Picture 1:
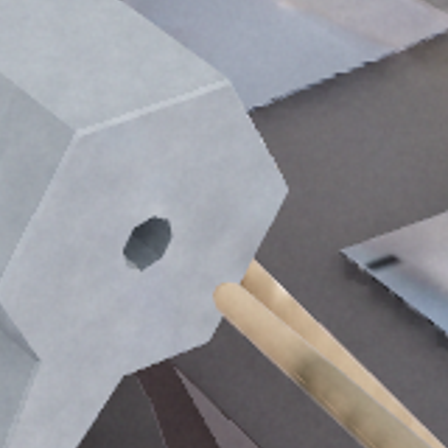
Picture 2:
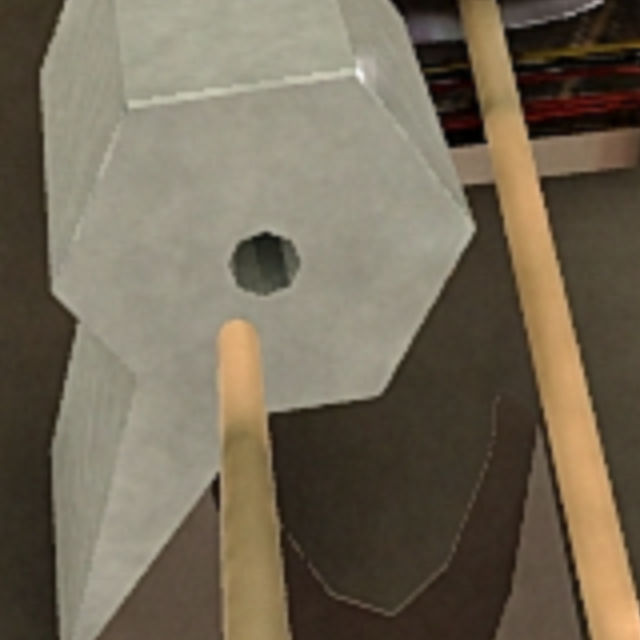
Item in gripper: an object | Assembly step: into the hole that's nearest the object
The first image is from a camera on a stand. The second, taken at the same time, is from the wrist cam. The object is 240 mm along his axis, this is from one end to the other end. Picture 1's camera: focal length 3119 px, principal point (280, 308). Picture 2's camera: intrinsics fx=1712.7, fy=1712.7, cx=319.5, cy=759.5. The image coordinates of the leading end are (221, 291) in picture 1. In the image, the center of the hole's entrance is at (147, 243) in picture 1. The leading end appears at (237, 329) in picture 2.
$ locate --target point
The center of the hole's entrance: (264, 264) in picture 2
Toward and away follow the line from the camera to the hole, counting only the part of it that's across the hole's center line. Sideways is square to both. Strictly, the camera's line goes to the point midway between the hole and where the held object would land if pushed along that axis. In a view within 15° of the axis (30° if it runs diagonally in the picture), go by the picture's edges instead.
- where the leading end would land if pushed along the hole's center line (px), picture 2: (218, 219)
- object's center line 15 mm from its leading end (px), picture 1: (311, 371)
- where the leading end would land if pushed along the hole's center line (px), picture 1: (123, 212)
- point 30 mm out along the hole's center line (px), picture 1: (335, 394)
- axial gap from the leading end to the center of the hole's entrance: 16.0 mm

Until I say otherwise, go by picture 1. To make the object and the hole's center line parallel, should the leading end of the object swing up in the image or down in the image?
down

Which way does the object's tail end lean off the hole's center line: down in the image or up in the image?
down
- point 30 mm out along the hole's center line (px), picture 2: (308, 484)

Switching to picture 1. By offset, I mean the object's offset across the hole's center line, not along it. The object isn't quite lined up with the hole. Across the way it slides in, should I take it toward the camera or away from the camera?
away

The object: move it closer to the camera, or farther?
Farther
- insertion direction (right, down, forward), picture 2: [-0.13, -0.75, 0.65]
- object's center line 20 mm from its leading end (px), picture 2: (247, 493)

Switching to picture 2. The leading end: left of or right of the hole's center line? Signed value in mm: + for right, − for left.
-3.2
